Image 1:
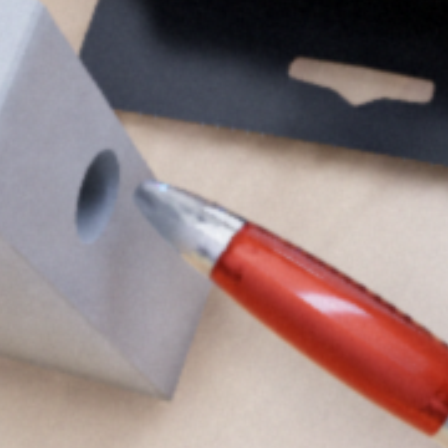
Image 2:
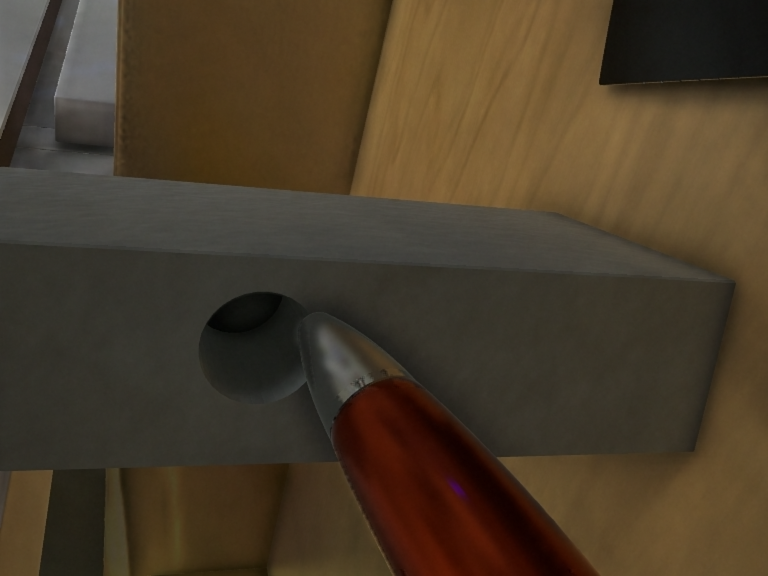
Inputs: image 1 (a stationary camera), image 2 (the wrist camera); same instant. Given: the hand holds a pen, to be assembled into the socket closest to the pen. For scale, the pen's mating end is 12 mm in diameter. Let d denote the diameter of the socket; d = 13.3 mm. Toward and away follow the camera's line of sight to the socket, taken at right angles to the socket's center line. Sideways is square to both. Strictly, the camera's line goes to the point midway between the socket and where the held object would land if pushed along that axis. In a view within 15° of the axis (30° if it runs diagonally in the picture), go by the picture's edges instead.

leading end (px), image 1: [138, 188]
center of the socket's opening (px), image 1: [98, 196]
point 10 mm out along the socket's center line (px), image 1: [167, 213]
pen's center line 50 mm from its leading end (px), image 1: [437, 391]
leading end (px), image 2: [313, 324]
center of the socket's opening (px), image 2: [260, 349]
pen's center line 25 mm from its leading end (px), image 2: [434, 495]
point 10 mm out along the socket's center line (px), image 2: [275, 384]
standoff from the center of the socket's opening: 3 mm
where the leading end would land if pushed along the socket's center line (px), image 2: [307, 315]
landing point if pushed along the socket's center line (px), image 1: [118, 183]

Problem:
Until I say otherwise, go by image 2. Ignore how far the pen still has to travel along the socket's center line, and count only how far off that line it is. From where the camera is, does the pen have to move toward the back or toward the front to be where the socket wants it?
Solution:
back

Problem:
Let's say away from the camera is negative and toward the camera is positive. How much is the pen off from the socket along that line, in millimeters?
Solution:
+1 mm

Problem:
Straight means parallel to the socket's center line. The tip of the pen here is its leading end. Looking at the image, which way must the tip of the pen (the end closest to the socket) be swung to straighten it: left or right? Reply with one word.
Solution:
right

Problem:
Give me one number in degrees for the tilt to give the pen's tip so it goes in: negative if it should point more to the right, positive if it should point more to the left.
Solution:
-4°

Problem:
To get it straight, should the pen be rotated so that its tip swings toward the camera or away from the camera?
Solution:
Away from the camera

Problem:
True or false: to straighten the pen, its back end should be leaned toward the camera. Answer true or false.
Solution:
true

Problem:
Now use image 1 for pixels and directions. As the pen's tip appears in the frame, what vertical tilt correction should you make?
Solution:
Tip tilted down

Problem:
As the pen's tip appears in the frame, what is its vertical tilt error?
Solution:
Tip tilted up
